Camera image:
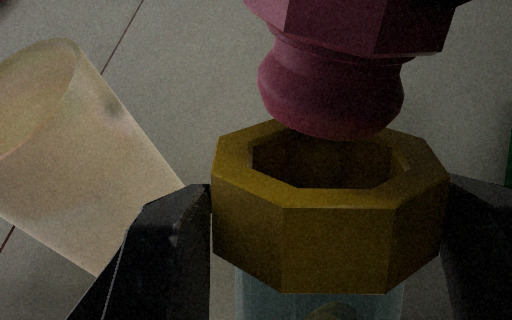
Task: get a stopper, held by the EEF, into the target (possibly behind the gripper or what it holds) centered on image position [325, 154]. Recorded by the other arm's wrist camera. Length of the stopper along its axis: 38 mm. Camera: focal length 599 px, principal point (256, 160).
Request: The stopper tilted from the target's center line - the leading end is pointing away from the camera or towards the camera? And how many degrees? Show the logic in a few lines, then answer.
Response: Leading end at (323, 111)
10 mm back along its center line: (338, 49)
If it were straight, that would be at (327, 46)
The difference has a component of 1.6 px towards the camera
At about 1.54 px/mm, that's 1.6 / 1.54 = 1.0 mm
Its rear end leans asin(1.0 / 10) = 6° that way, so its leading end points away from the camera
Answer: away, 6°
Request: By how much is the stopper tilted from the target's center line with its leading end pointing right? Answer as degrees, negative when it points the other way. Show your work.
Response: Leading end at (323, 111)
10 mm back along its center line: (338, 49)
If it were straight, that would be at (327, 46)
The difference has a component of 11.2 px right
At about 6.97 px/mm, that's 11.2 / 6.97 = 1.6 mm
Its rear end leans asin(1.6 / 10) = 9° that way, so its leading end points left
Answer: -9
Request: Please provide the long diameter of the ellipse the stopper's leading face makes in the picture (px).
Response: 131 px
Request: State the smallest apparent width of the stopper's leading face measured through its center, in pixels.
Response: 54 px
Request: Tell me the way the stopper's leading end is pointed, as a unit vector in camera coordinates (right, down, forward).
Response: [-0.15, 0.85, 0.50]
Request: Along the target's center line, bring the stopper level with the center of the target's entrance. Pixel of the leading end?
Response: (321, 154)
